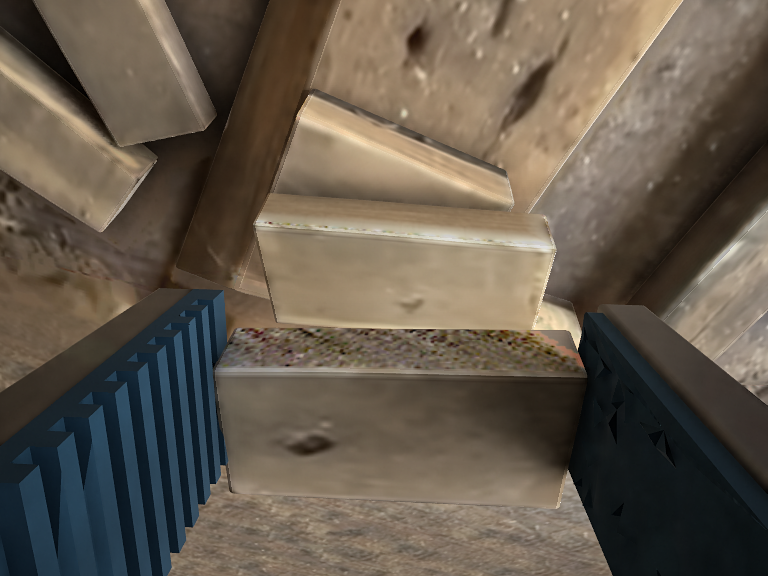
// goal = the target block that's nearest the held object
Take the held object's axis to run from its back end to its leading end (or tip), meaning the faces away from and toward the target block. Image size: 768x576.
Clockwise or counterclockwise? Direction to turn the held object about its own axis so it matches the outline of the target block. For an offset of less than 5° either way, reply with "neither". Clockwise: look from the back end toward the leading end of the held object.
neither

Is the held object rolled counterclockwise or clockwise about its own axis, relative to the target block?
Counterclockwise

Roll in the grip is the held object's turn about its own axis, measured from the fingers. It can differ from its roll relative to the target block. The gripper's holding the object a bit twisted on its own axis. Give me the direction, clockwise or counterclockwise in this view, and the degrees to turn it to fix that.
Clockwise, 2°

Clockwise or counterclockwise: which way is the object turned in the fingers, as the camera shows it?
counterclockwise

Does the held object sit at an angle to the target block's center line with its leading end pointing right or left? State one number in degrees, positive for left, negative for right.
-1

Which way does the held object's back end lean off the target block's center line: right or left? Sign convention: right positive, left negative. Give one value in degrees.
-1

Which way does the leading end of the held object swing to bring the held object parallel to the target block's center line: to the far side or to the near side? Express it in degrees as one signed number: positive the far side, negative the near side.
-6

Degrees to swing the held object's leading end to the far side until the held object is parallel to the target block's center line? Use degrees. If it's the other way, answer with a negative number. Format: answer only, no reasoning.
-6

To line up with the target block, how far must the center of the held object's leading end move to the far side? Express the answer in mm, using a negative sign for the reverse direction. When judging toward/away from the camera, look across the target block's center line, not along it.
0.6

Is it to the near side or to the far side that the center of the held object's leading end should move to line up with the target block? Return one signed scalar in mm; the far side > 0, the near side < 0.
0.6

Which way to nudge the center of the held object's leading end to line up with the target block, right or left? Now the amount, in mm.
0.2 mm left

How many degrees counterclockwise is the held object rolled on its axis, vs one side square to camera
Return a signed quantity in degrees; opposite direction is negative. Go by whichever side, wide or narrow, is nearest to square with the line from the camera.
4
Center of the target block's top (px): [400, 287]
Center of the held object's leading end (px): [394, 390]
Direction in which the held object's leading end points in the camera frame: [0.07, -0.51, 0.86]
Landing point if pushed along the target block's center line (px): [401, 284]
